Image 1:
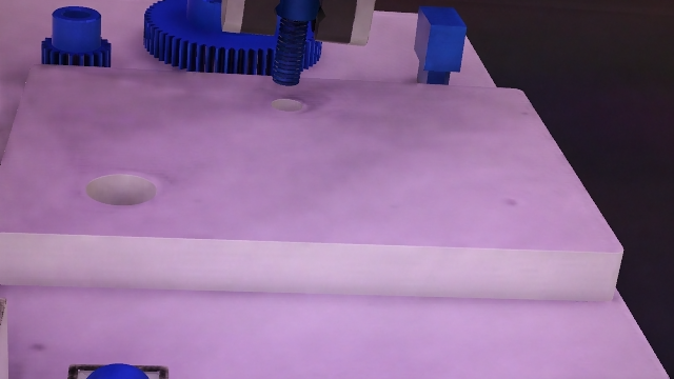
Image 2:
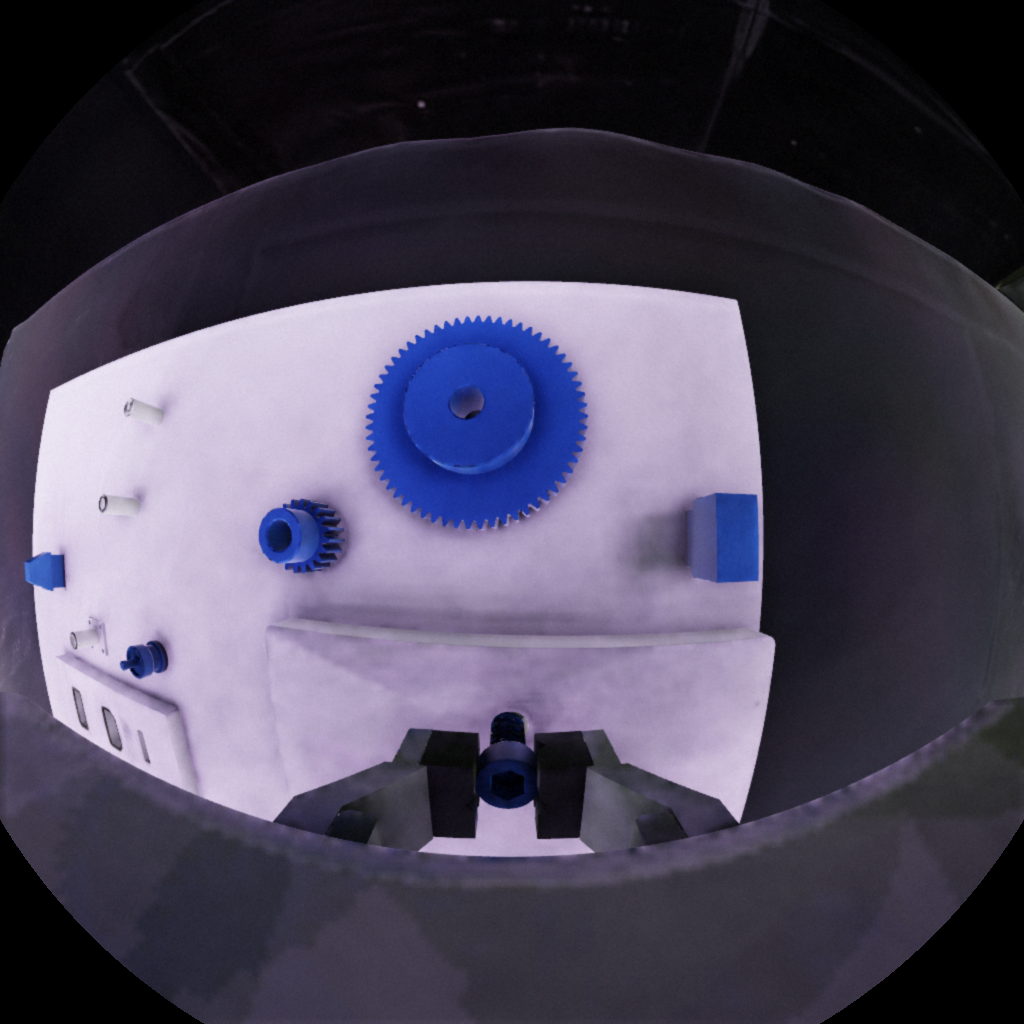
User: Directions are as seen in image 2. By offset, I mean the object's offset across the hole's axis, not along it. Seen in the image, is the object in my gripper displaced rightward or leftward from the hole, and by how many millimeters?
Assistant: Leftward, 1 mm
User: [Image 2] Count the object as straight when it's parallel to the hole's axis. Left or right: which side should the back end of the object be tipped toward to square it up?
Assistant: Left
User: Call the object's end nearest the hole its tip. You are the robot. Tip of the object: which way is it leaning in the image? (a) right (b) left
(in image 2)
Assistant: b
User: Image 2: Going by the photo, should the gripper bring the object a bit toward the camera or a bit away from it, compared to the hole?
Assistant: A bit away from the camera, 3 mm.
